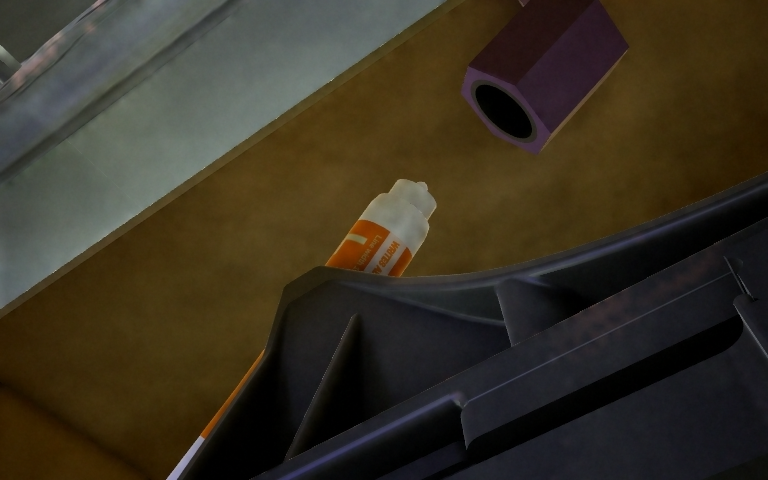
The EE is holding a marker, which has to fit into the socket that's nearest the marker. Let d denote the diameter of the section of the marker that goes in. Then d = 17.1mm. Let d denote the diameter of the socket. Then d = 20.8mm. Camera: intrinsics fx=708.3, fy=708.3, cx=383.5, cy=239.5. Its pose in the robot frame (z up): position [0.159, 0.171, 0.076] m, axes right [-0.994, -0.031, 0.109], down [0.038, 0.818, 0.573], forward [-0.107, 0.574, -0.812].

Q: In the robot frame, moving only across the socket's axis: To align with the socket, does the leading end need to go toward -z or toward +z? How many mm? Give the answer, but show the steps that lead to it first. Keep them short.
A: Move to the right ≈ 2.6 mm, along [-0.70, 0.54, 0.47]
Move further from the camera ≈ 10.9 mm, along [0.03, 0.68, -0.74]
z: 2.6 × 0.47 + 10.9 × -0.74 = -6.8 mm
So: -z, 6.8 mm

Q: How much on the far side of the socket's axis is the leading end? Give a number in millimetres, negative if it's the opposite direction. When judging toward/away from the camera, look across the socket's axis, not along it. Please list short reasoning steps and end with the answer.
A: Leading end at [424, 183], socket at [503, 112]
Gap along the axis ≈ 35.1 mm
Pushed straight in, it lands at [508, 93]
Its miss has a component of 17.0 px nearer to the camera
Scale that way ≈ 1.56 px/mm
Offset = 17.0 / 1.56 = 10.9 mm
So: -10.9

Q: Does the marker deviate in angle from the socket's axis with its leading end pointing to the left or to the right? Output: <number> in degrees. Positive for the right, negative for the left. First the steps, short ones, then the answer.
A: Leading end at [424, 183]
20 mm back along its center line: [383, 241]
If it were straight, that would be at [373, 237]
The difference has a component of 10.0 px to the right
At about 3.87 px/mm, that's 10.0 / 3.87 = 2.6 mm
Its tail end leans asin(2.6 / 20) = 7° that way, so its leading end points to the left
So: -7

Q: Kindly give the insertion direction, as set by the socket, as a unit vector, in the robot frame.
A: [-0.71, -0.50, -0.49]

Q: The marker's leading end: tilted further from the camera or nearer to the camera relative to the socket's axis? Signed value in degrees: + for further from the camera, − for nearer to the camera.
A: 9

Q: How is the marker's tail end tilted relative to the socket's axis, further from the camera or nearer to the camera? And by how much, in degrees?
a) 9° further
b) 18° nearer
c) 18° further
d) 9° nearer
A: d

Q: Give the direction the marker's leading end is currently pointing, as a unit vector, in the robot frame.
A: [-0.60, -0.46, -0.65]

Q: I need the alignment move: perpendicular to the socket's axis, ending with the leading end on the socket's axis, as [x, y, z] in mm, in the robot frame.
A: [-1.5, 8.8, -6.8]

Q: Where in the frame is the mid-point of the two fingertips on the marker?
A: [327, 297]

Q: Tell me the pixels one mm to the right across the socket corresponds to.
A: 3.4

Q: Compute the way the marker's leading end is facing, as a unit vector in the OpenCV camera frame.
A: [0.54, -0.77, 0.33]
